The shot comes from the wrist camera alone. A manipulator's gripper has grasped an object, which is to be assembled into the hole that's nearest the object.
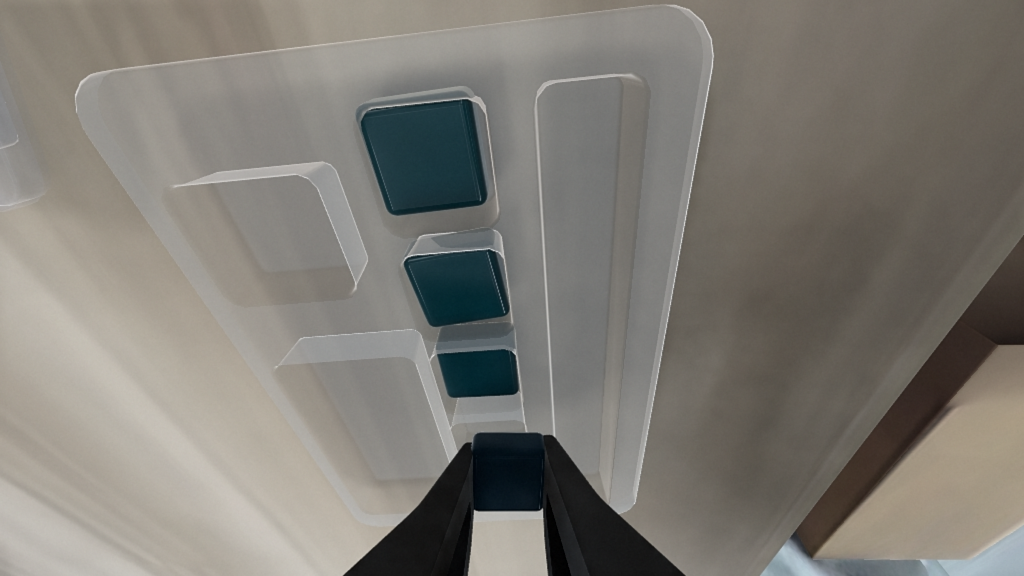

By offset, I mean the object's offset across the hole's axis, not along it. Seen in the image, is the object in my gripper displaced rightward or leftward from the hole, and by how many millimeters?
Rightward, 5 mm
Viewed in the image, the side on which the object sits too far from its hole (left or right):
Right
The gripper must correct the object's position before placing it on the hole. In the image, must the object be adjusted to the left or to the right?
To the left
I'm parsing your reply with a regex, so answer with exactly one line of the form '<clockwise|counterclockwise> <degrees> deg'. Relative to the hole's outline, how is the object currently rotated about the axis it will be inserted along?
clockwise 7 deg
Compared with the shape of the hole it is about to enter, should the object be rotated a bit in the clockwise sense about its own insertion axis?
No
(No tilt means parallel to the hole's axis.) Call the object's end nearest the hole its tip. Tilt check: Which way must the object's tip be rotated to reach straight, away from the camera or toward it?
The tip must be rotated 18° toward the camera.
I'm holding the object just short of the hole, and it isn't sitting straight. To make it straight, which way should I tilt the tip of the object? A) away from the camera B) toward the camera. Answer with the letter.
B
